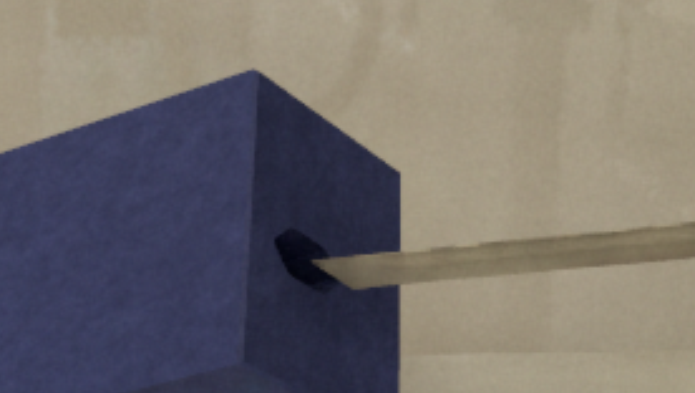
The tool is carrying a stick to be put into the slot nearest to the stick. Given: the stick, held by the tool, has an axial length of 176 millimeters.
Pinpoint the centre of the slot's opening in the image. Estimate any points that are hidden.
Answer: [307, 261]

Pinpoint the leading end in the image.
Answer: [332, 275]

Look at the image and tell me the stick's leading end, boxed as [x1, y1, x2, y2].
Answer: [311, 260, 352, 289]

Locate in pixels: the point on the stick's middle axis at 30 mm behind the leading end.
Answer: [575, 252]

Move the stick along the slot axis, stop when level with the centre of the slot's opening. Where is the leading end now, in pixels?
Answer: [315, 279]

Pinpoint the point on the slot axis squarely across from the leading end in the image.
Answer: [325, 256]

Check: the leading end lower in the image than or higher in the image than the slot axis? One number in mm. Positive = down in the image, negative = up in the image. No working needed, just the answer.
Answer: 2.2

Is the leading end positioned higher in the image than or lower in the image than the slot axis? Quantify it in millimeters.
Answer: Lower, 2.2 mm

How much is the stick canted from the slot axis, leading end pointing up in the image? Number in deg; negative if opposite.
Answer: 8

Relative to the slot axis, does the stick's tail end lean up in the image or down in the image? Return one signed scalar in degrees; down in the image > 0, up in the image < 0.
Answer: 8

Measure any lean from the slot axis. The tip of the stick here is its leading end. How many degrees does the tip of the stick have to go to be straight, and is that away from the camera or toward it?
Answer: 2°, toward the camera

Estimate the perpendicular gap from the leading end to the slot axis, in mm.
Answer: 2.3 mm
